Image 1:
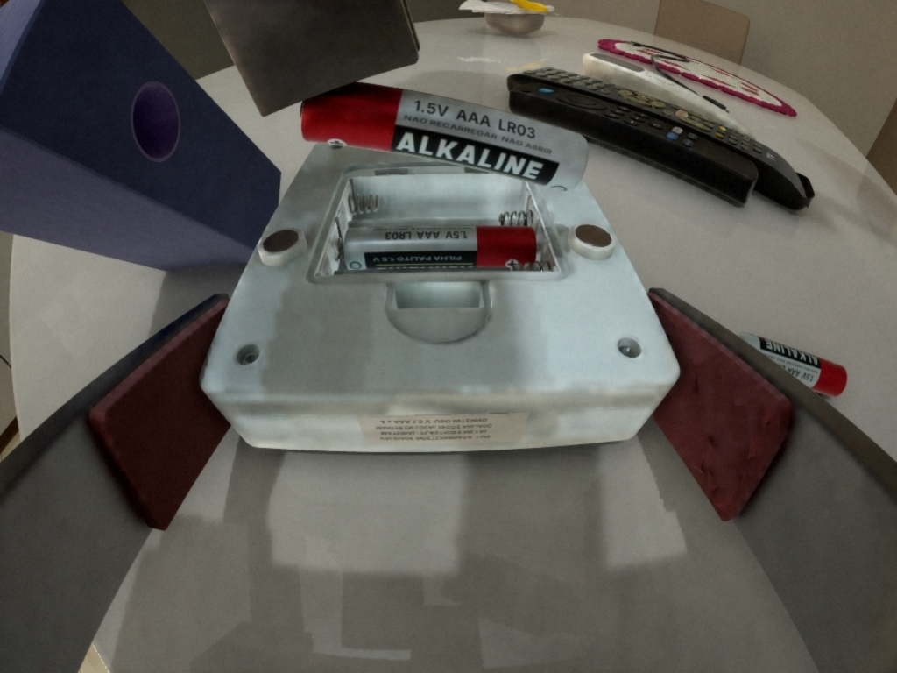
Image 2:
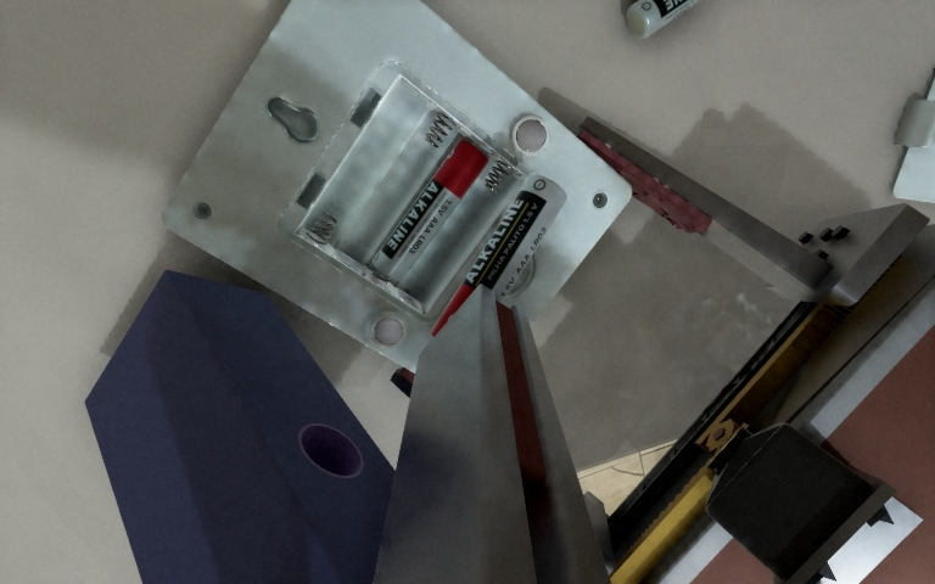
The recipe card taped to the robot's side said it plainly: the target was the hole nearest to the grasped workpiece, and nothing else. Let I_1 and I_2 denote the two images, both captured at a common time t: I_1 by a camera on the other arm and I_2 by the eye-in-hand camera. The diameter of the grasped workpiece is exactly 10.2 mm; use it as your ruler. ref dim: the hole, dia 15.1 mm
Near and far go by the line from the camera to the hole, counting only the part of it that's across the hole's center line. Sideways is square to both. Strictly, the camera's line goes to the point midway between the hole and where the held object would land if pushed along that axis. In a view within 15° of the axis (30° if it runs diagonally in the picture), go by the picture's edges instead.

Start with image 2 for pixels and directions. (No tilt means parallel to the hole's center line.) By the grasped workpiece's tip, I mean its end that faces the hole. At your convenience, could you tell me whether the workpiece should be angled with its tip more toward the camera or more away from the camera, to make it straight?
Away
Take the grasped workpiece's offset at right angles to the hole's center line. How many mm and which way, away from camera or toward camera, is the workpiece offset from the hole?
4.1 mm away from the camera.
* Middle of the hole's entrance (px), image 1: (157, 121)
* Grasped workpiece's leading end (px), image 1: (302, 108)
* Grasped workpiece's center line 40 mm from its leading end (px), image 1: (552, 157)
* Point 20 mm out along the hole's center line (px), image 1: (245, 97)
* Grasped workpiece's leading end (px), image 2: (445, 350)
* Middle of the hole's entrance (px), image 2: (332, 449)
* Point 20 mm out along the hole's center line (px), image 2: (381, 381)
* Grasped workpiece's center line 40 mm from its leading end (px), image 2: (539, 201)
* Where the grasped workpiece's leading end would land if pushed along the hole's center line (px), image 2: (363, 460)
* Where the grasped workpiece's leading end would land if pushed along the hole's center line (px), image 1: (136, 146)
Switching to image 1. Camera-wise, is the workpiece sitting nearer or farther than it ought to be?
nearer
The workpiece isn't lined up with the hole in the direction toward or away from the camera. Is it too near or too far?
Too near
